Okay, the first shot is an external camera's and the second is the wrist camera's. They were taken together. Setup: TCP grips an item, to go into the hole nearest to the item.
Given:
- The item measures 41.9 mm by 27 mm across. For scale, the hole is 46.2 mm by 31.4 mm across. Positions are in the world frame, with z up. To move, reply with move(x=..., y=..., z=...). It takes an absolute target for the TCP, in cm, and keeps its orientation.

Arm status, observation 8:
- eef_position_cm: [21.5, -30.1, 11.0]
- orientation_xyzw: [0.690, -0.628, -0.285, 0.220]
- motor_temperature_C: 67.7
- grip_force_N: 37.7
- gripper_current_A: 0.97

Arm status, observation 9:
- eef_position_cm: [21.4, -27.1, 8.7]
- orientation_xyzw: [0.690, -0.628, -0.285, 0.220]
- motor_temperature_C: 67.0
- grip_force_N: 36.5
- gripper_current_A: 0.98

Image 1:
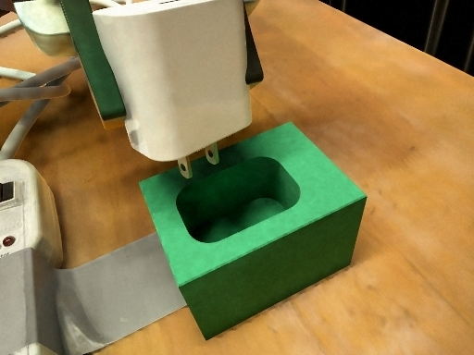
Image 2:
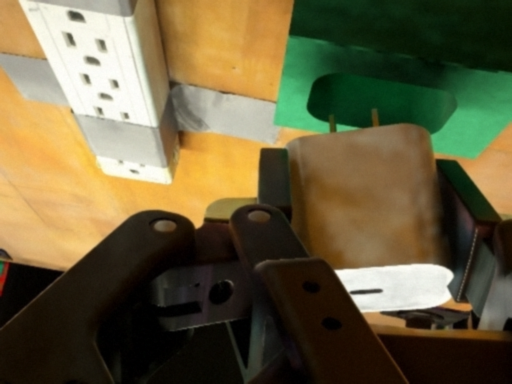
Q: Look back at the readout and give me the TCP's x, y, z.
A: [21.4, -27.1, 8.7]
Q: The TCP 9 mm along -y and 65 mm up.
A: move(x=21.4, y=-28.0, z=15.2)
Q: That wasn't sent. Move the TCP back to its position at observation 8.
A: move(x=21.5, y=-30.1, z=11.0)
